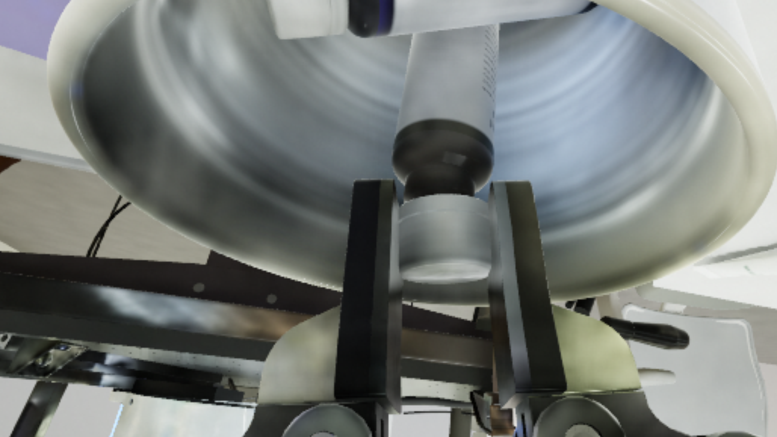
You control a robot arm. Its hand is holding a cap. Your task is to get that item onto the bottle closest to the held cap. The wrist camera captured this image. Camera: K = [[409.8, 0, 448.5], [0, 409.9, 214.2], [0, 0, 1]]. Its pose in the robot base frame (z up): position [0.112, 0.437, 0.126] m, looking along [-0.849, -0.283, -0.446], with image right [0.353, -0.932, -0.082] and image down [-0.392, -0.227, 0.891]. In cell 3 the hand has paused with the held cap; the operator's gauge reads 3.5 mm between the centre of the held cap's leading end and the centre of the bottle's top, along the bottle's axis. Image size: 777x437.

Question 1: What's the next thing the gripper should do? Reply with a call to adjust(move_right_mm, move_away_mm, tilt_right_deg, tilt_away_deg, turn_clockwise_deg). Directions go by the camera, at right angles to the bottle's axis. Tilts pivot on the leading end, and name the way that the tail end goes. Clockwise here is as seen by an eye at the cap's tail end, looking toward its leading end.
adjust(-1.6, 1.9, -7, -5, 0)
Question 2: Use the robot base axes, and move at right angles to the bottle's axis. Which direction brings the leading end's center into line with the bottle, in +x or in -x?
-x
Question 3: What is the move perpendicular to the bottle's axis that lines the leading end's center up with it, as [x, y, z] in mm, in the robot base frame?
[-2.3, 1.0, 0.0]
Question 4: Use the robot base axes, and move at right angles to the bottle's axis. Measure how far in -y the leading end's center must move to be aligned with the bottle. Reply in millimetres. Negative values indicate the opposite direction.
-1.0
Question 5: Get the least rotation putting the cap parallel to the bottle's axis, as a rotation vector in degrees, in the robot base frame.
[-8, 3, 0]
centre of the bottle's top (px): [438, 202]
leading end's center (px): [444, 213]
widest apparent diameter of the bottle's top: 71 px
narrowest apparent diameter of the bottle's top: 33 px
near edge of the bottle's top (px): [439, 184]
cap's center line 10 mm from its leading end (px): [445, 257]
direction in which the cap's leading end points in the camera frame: [-0.03, -0.93, 0.36]
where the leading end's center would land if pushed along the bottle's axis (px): [445, 199]
